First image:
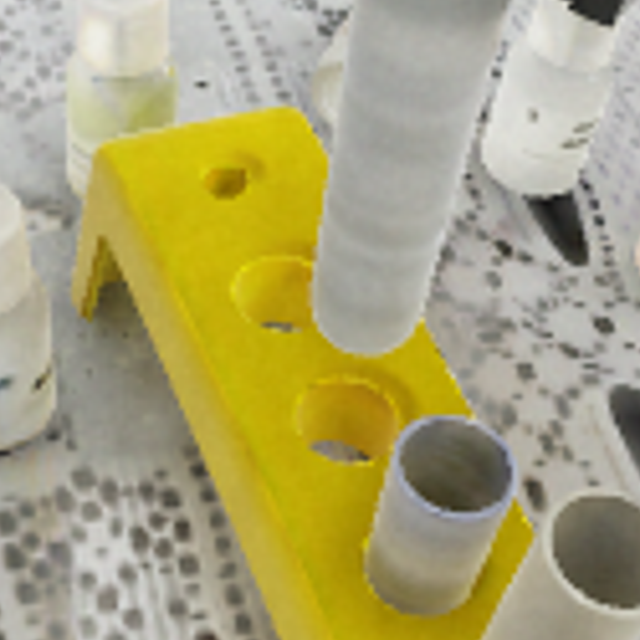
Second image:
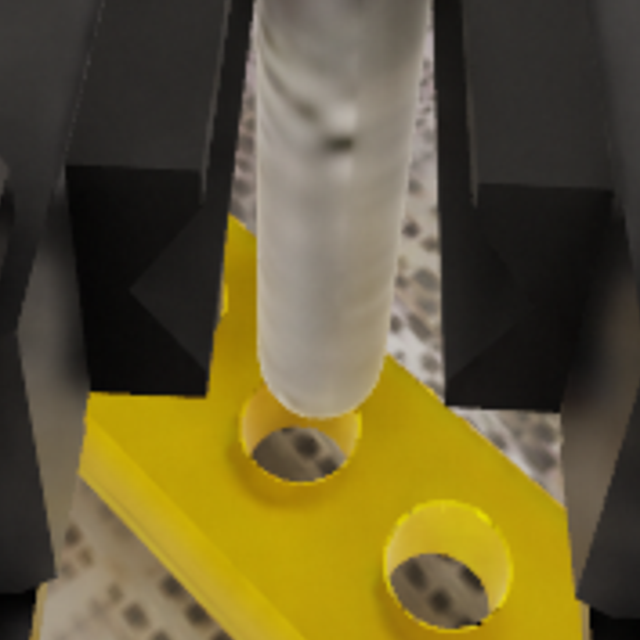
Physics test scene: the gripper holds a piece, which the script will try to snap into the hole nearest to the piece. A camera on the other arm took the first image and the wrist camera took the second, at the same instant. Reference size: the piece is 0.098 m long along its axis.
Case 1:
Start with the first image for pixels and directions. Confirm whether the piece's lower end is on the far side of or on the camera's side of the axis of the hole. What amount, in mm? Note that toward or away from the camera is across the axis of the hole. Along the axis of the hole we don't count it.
far side, 3.0 mm

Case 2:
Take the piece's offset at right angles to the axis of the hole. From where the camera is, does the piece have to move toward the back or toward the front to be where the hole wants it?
front

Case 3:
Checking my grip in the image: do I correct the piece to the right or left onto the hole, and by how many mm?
Right, 1.4 mm

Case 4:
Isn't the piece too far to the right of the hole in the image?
No

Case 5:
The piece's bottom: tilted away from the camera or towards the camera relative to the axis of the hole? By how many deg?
away, 4°

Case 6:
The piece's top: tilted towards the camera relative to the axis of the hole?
yes
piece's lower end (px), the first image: (361,324)
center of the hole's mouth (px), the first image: (347,419)
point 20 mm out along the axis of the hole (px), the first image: (367,340)
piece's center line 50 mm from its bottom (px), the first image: (414,80)
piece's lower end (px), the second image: (320,376)
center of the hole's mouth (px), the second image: (300,424)
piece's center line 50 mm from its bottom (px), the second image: (335,123)
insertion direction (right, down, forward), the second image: [-0.06, 0.68, 0.73]
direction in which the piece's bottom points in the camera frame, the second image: [-0.05, 0.72, 0.69]
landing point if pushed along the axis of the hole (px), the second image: (314,443)
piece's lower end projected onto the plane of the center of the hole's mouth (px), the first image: (342,402)
